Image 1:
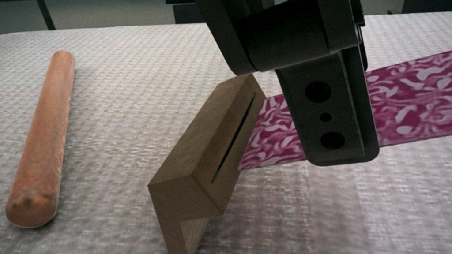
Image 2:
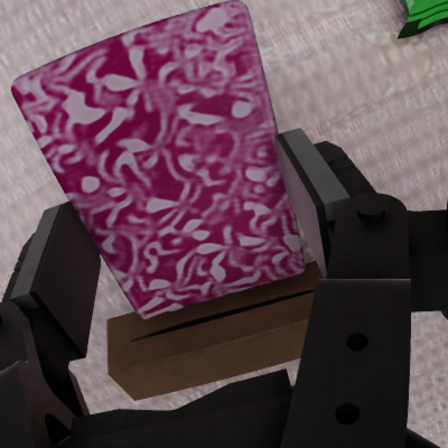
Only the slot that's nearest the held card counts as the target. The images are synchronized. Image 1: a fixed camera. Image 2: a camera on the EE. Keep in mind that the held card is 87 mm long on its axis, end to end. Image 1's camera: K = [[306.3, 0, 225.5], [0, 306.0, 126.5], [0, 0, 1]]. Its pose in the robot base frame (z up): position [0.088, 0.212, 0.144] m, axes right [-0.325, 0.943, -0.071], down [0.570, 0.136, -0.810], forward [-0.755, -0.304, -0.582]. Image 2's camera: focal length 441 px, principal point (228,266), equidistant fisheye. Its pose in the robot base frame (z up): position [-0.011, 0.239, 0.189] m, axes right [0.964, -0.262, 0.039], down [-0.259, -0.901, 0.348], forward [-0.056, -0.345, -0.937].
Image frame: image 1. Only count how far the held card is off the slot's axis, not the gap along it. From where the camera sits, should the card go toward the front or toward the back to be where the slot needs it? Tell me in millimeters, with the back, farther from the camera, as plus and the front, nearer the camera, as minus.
-1.5 mm
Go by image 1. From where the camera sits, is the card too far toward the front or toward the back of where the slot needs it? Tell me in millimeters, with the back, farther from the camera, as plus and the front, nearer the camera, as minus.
+1.5 mm
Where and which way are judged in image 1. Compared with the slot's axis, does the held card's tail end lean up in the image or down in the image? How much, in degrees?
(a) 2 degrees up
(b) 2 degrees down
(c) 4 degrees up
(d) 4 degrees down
d
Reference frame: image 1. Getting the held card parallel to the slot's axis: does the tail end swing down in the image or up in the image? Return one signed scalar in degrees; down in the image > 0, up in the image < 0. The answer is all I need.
-4
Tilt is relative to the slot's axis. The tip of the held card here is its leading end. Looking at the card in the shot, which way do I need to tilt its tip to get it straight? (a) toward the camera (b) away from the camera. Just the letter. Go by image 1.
b
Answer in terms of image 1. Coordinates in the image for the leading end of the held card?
(252,130)
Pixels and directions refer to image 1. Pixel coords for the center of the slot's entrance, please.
(238,130)
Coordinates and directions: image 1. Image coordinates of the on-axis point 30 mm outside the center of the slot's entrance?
(296,112)
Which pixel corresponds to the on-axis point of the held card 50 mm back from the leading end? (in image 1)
(366,105)
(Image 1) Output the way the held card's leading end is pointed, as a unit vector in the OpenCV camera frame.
[-0.85, 0.20, 0.48]
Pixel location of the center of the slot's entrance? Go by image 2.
(229,312)
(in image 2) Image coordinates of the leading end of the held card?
(222,296)
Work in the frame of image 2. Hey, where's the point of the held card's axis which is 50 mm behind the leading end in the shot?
(171,169)
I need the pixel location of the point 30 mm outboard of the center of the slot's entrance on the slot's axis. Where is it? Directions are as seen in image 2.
(207,254)
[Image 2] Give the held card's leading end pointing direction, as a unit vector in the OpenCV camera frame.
[0.25, 0.69, 0.68]
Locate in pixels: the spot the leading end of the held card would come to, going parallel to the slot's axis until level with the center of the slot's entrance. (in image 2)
(226,307)
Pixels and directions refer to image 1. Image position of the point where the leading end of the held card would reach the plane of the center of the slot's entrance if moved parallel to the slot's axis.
(241,133)
